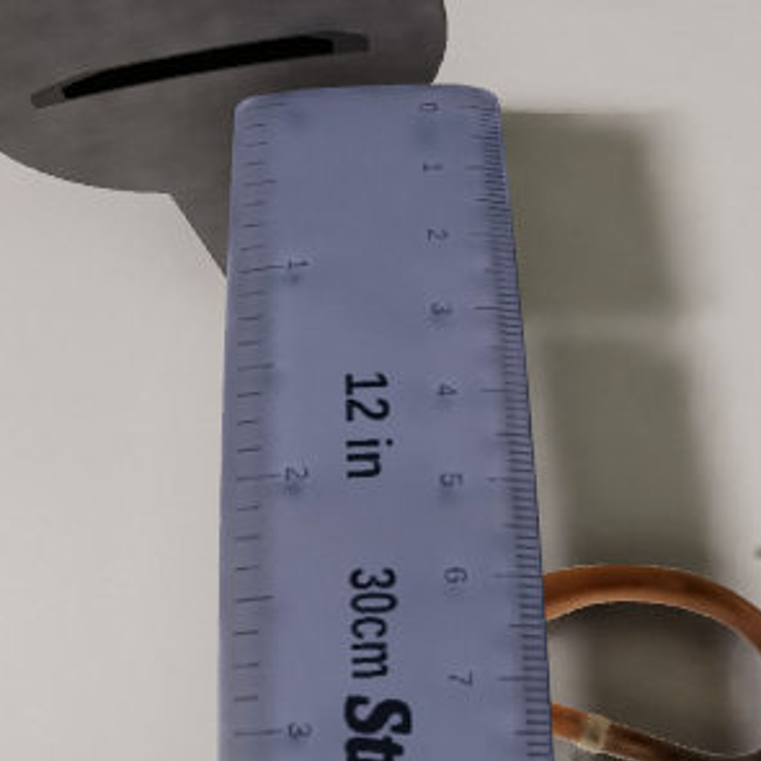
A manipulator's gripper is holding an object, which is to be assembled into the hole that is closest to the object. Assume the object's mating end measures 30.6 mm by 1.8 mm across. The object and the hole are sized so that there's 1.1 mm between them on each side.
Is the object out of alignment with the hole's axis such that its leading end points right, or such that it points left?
right
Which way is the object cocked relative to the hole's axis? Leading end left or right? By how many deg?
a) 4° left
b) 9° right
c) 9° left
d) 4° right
d
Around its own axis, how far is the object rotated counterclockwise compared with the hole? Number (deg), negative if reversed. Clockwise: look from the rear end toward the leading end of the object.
-2
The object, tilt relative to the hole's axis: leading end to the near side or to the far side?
far side
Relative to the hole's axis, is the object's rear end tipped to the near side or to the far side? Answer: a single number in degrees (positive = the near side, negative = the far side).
6
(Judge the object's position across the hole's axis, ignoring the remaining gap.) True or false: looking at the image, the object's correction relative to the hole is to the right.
False
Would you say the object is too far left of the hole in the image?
No
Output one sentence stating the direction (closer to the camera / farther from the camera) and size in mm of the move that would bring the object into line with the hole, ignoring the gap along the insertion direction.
Move it 2 mm closer to the camera.
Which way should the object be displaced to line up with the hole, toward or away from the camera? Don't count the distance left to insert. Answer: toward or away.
toward
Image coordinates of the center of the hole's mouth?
(194, 63)
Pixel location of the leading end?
(365, 88)
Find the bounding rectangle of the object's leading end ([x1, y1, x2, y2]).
[242, 81, 490, 101]
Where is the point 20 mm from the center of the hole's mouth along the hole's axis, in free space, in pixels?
(200, 188)
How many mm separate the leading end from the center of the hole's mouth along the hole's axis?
5 mm
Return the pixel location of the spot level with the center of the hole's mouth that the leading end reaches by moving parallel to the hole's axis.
(361, 56)
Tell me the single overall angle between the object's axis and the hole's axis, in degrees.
8
